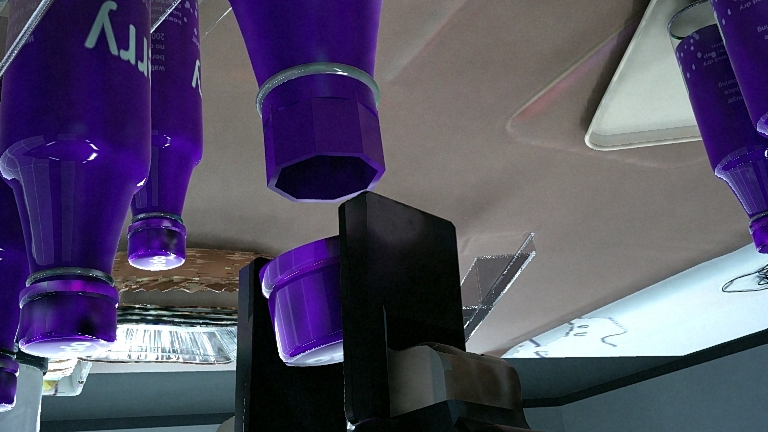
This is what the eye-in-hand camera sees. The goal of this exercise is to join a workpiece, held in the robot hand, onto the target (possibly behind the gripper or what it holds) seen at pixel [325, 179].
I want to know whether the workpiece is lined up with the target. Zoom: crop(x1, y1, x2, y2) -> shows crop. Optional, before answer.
crop(210, 120, 420, 330)
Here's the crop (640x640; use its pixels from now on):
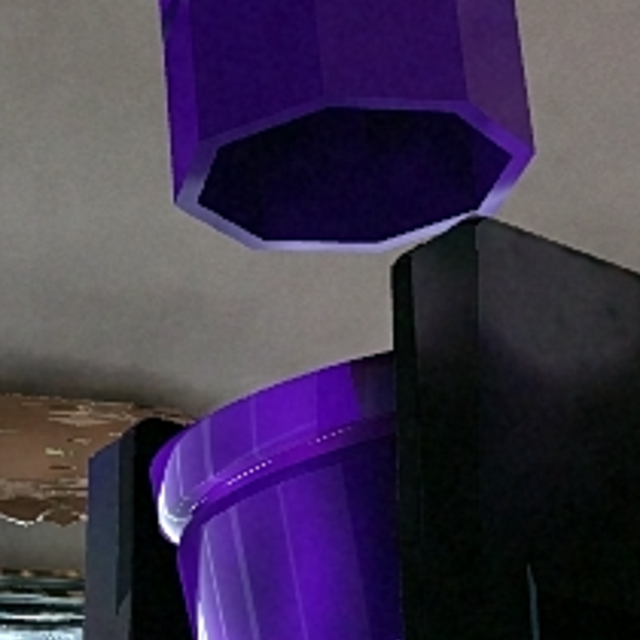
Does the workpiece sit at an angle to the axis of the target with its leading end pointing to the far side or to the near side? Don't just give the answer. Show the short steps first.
Leading end at [382, 423]
10 mm back along its center line: [420, 576]
If it were straight, that would be at [397, 577]
The difference has a component of 3.4 px to the far side
At about 4.56 px/mm, that's 3.4 / 4.56 = 0.7 mm
Its back end leans asin(0.7 / 10) = 4° that way, so its leading end points to the near side
=> near side
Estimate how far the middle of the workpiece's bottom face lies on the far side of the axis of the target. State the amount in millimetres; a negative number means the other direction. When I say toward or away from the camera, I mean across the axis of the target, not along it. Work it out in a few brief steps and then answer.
Leading end at [382, 423], target at [353, 180]
Gap along the axis ≈ 18.1 mm
Pushed straight on, it lands at [355, 164]
Its miss has a component of 15.0 px to the near side
Scale that way ≈ 6.72 px/mm
Offset = 15.0 / 6.72 = 2.2 mm
=> -2.2
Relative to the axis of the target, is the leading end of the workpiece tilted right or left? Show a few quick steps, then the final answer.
Leading end at [382, 423]
10 mm back along its center line: [420, 576]
If it were straight, that would be at [397, 577]
The difference has a component of 22.7 px right
At about 16.48 px/mm, that's 22.7 / 16.48 = 1.4 mm
Its back end leans asin(1.4 / 10) = 8° that way, so its leading end points left
=> left
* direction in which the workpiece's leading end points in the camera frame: [-0.25, -0.92, 0.30]
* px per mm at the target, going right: 15.1
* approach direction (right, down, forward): [-0.12, -0.91, 0.39]
